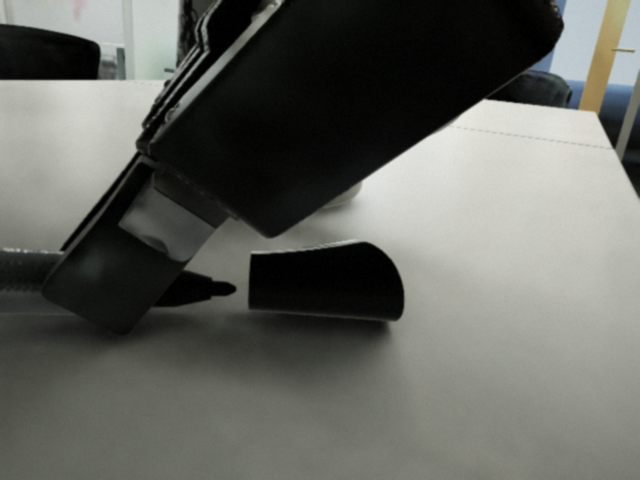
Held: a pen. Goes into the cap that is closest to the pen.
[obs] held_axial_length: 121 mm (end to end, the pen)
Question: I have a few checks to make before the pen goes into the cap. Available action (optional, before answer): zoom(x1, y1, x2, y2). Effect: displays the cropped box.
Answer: zoom(170, 240, 290, 360)
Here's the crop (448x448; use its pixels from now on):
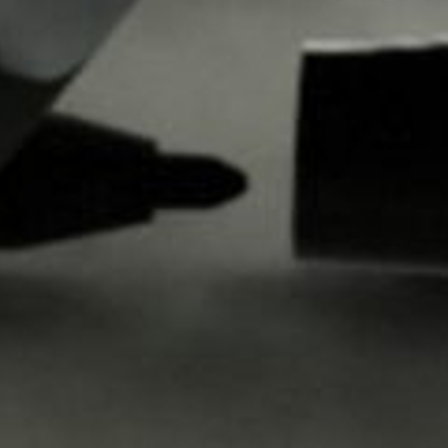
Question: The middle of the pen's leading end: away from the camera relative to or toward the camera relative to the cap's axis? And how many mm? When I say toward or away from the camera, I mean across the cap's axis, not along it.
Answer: Unclear from this view: probably between 7 mm toward and 14 mm away. I'd look again from closer, or from another side.
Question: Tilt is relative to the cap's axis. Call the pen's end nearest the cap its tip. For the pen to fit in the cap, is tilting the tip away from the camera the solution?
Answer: No
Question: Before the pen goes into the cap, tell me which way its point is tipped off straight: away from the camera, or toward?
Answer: Away
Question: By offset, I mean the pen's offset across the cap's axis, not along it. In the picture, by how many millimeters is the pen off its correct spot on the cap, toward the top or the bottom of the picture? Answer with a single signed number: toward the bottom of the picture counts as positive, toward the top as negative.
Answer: +2 mm
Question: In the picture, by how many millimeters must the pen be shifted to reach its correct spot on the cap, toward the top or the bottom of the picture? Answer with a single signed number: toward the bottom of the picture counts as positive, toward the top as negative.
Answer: -2 mm
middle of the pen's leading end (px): (249, 183)
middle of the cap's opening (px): (300, 151)
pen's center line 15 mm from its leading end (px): (34, 176)
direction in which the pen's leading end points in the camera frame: [0.95, 0.07, 0.31]
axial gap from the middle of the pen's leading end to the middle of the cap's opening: 4 mm
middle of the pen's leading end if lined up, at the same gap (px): (246, 150)
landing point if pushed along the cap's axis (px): (301, 185)
